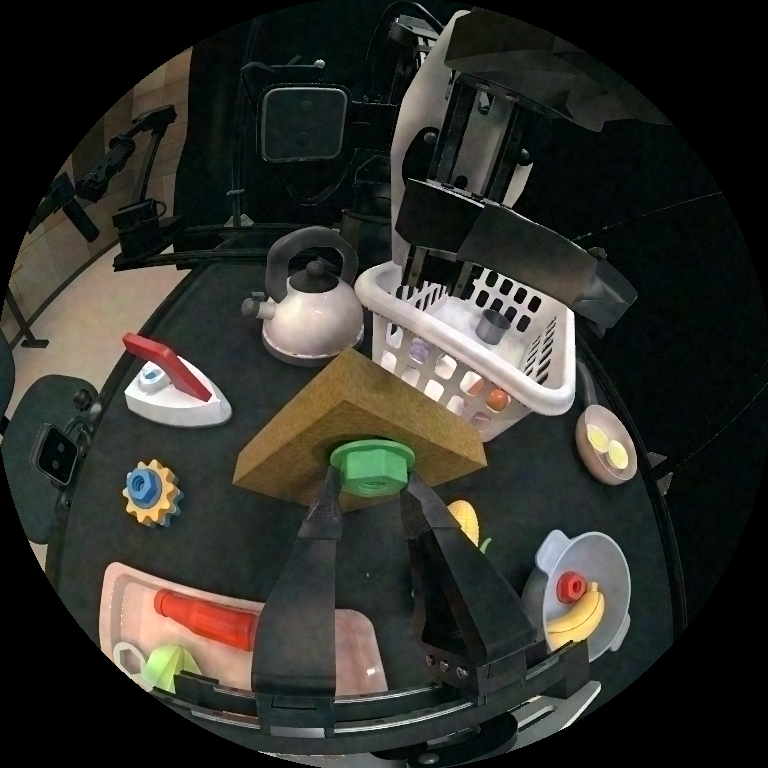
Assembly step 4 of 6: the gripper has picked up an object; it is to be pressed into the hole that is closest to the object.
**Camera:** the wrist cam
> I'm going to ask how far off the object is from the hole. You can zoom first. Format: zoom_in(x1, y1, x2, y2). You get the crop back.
zoom_in(300, 320, 510, 530)
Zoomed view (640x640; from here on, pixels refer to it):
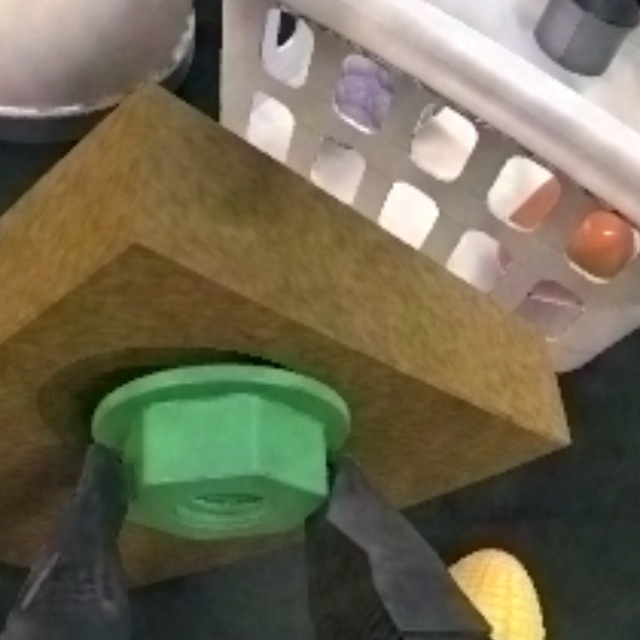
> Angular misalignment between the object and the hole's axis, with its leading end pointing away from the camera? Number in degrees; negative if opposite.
1
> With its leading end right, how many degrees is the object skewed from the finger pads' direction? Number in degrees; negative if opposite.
1
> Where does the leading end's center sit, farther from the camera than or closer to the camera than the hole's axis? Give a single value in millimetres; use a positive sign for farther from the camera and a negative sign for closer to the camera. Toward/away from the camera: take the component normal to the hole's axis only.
1
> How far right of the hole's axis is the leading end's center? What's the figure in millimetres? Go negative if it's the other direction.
5
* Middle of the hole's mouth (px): (180, 416)
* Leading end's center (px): (221, 424)
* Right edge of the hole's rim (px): (324, 416)
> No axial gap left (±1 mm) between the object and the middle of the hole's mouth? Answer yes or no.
Yes
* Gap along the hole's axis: 1 mm
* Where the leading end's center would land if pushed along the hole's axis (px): (221, 419)
